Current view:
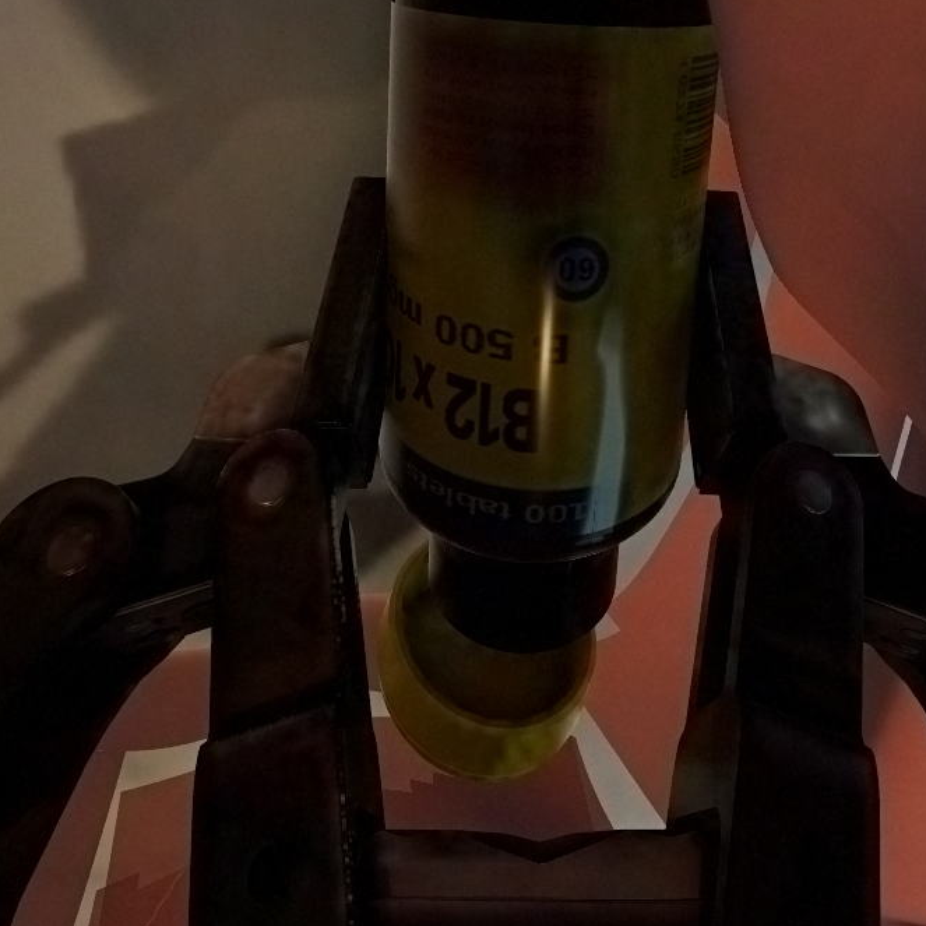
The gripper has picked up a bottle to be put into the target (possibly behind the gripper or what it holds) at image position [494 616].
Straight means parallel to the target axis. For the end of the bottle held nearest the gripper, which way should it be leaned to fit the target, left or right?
right
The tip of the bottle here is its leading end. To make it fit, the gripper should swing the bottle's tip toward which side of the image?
Left
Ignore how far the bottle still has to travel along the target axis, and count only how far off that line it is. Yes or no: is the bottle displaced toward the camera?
Yes
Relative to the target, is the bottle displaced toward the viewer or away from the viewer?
Toward the viewer
